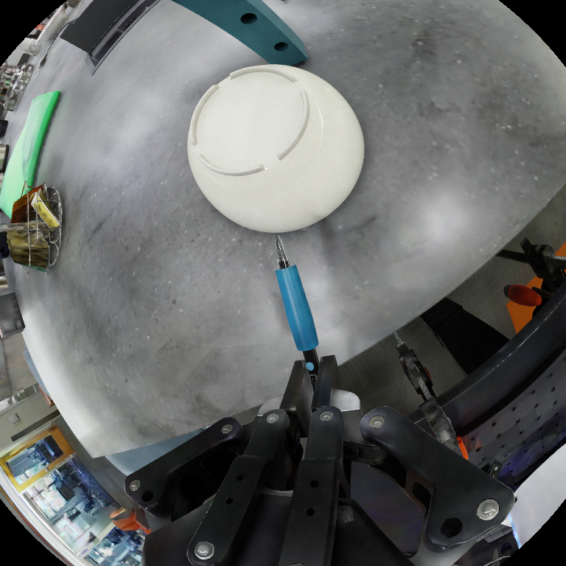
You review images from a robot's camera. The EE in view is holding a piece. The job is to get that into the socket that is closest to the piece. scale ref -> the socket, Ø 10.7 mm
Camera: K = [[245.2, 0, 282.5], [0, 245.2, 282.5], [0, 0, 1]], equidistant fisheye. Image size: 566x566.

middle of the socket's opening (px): [248, 18]
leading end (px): [276, 236]
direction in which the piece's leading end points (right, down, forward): [-0.28, -0.95, -0.16]
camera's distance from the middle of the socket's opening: 19.3 cm
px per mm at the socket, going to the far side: 1.0
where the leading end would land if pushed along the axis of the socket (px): [247, 15]
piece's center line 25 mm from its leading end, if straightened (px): [283, 291]
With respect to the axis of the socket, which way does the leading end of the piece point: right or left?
left
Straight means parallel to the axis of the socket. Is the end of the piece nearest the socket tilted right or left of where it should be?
left
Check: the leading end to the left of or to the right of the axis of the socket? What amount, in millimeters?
1 mm left
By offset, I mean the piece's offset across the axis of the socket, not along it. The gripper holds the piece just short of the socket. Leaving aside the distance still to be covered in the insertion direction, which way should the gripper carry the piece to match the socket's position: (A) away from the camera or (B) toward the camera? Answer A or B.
A
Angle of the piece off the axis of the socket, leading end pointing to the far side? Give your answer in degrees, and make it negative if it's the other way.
-1.3
